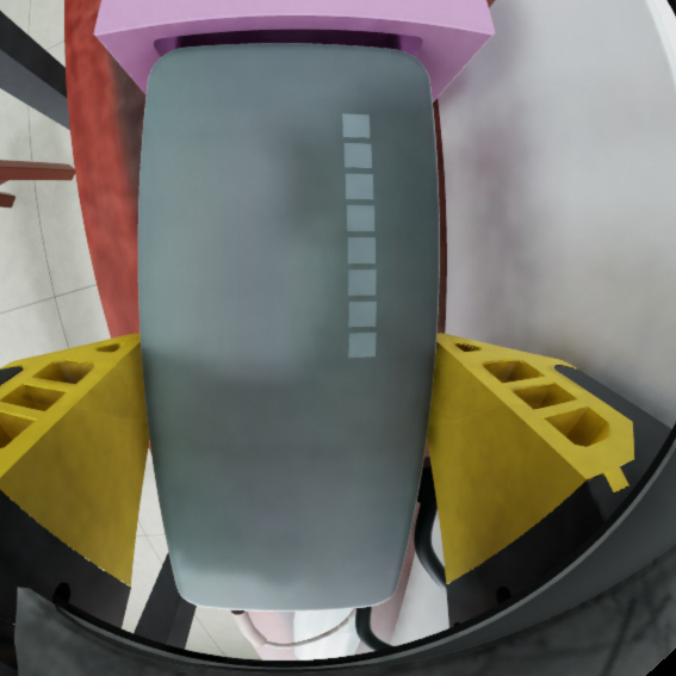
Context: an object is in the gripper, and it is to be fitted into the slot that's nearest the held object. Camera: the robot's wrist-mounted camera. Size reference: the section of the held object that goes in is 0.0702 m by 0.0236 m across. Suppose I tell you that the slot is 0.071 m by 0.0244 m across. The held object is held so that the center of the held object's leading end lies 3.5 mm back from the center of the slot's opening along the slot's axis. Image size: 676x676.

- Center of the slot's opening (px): [288, 53]
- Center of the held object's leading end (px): [289, 60]
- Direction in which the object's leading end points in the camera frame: [0.00, -1.00, -0.01]
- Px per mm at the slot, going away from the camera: 1.8
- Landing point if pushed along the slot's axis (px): [289, 50]
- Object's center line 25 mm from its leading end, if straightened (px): [290, 147]

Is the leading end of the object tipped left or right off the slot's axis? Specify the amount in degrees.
Right, 1°

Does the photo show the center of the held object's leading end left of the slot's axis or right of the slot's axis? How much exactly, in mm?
Right, 0.2 mm

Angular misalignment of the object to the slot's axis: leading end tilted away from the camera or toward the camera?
Toward

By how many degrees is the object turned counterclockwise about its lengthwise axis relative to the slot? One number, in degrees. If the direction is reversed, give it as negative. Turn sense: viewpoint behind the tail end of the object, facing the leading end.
-1

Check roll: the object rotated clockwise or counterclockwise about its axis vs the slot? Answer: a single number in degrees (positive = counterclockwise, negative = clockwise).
-1
